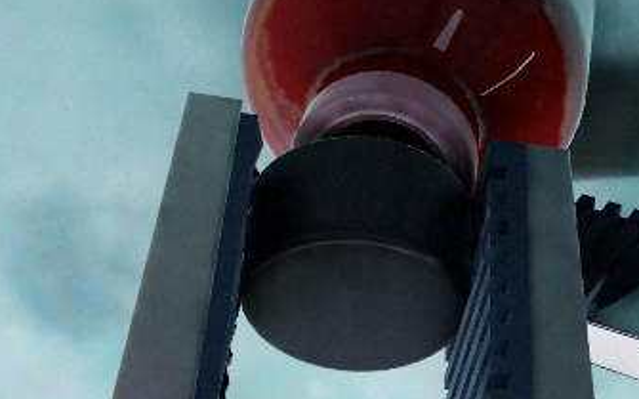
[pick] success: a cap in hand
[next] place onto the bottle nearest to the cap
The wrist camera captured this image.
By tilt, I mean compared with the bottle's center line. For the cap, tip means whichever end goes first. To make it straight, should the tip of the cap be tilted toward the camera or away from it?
The tip should be tilted 14° away from the camera.

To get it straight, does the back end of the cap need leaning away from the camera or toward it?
Toward the camera

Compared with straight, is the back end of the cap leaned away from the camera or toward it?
Away from the camera

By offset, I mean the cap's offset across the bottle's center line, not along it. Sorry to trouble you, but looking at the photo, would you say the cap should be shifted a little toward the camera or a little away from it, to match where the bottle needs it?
toward

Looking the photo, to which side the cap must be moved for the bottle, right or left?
Right

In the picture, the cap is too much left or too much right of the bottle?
Too much left

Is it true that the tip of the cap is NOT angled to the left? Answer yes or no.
no

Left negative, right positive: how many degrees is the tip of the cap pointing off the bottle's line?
-10°
